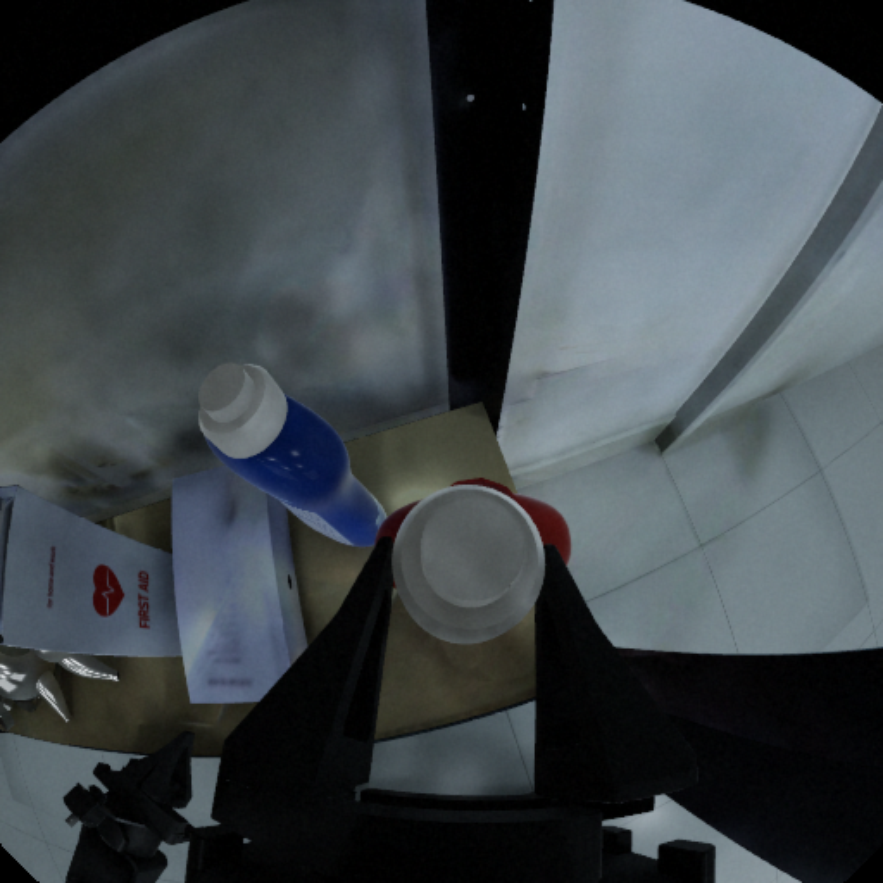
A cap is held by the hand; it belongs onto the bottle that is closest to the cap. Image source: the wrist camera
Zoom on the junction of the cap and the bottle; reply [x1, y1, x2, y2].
[320, 370, 710, 760]
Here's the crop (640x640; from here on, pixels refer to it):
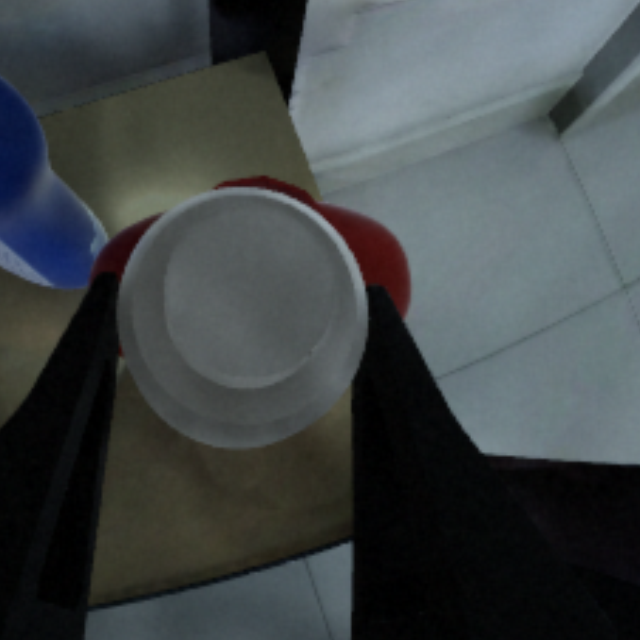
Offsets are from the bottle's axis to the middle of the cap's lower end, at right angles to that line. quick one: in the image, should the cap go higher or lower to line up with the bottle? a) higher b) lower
a
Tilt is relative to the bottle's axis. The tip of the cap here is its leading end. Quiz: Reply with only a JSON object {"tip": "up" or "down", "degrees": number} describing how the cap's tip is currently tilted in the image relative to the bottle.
{"tip": "down", "degrees": 4}
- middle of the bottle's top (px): [256, 255]
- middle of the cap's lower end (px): [238, 330]
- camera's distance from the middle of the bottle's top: 16.2 cm
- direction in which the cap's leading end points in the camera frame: [0.01, 0.49, 0.87]
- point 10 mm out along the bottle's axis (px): [258, 245]
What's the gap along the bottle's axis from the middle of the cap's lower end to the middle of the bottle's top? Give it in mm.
Can't tell exactly from nearly end-on: roughly 19 to 36 mm. A look from the side would settle it.
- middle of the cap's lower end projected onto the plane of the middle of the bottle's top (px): [236, 341]
